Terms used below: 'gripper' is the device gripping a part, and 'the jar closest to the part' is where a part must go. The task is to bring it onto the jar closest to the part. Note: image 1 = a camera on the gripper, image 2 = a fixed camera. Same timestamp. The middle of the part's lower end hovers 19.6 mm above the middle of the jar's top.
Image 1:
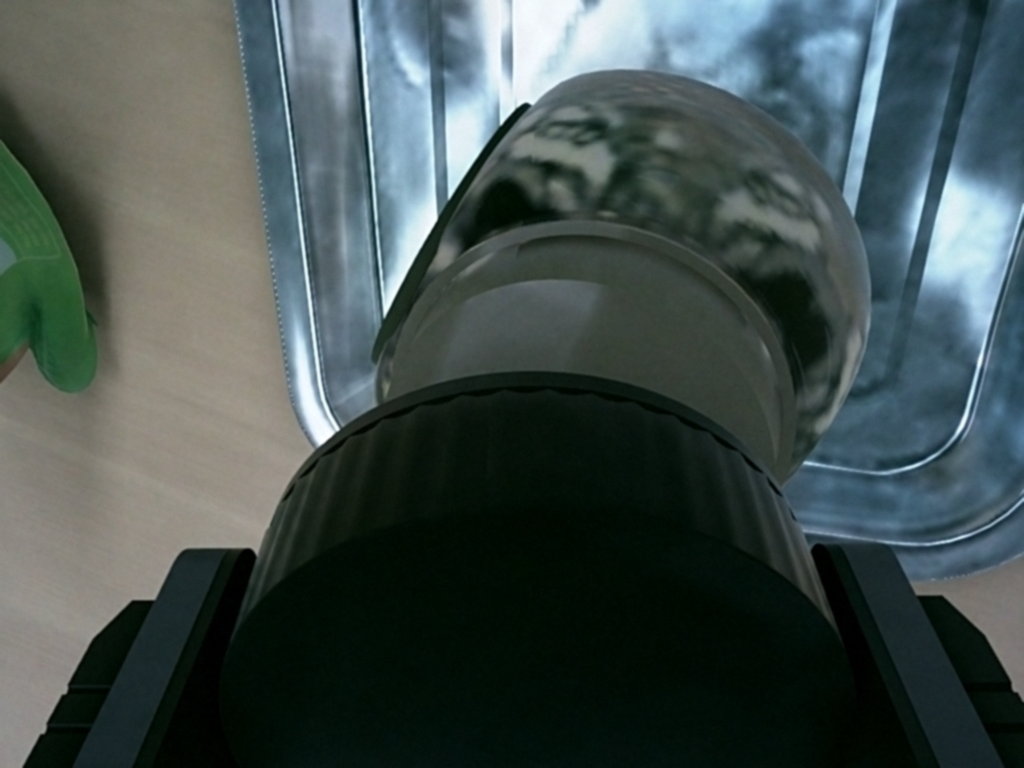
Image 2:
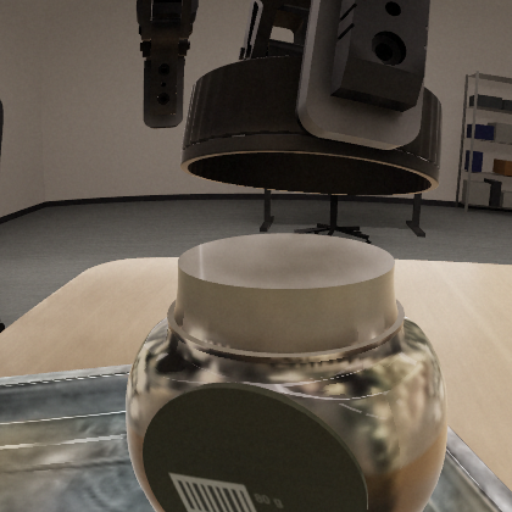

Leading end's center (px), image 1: (532, 592)
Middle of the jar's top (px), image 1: (566, 468)
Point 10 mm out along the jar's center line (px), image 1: (552, 509)
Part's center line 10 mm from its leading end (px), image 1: (532, 661)
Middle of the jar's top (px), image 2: (286, 255)
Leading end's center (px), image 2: (309, 177)
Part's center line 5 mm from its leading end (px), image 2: (310, 158)
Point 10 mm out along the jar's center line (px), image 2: (286, 216)
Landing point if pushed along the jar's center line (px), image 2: (307, 254)
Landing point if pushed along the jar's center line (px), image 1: (562, 500)
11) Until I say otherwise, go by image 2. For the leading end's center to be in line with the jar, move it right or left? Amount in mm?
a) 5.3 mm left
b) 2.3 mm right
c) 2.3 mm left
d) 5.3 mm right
a
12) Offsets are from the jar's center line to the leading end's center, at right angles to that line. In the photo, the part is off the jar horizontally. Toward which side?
The right side
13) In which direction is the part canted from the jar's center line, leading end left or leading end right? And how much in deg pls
3.2° left
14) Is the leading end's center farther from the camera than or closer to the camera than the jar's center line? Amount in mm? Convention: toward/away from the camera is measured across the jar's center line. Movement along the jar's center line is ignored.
0.9 mm farther
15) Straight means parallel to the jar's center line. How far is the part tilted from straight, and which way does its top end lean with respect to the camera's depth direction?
13.9 degrees, top end away from the camera
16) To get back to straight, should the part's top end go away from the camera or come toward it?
Toward
